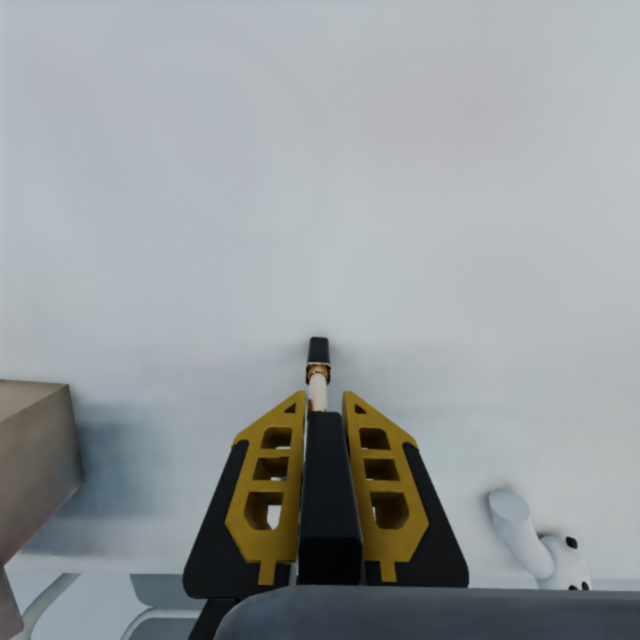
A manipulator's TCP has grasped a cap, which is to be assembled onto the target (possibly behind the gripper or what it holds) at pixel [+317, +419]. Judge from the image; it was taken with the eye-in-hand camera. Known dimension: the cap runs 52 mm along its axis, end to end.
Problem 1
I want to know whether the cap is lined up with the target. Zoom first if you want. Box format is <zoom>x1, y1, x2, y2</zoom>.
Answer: <zoom>270, 390, 380, 500</zoom>
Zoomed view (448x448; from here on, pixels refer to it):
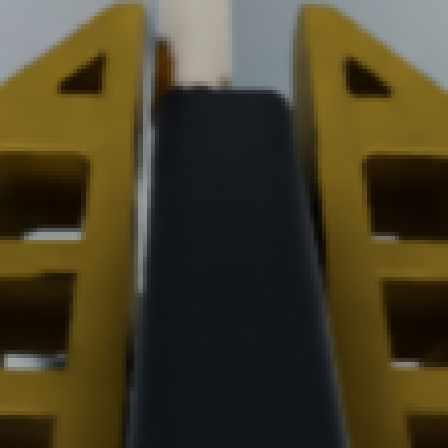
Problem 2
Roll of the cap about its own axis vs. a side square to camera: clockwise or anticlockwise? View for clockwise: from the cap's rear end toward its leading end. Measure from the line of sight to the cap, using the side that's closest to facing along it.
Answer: Clockwise
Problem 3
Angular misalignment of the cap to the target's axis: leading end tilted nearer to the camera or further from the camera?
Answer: Further
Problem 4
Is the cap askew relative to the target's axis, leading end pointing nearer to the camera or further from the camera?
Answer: Further
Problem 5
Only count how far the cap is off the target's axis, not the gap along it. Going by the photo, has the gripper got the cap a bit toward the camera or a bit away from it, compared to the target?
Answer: A bit away from the camera, 3.2 mm.
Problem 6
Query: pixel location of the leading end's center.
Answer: (222, 151)
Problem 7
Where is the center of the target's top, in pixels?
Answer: (191, 119)
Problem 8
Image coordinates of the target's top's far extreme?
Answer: (191, 155)
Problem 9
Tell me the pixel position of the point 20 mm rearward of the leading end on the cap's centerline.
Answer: (227, 287)
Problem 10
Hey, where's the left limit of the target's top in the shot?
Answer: (148, 119)
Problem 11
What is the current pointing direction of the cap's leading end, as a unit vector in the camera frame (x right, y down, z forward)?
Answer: [-0.01, -0.15, 0.99]
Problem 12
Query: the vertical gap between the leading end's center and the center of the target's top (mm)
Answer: 1.2 mm
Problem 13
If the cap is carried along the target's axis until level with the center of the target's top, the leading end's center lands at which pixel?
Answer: (222, 144)
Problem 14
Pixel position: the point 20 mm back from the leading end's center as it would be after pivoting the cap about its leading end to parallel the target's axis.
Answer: (225, 313)
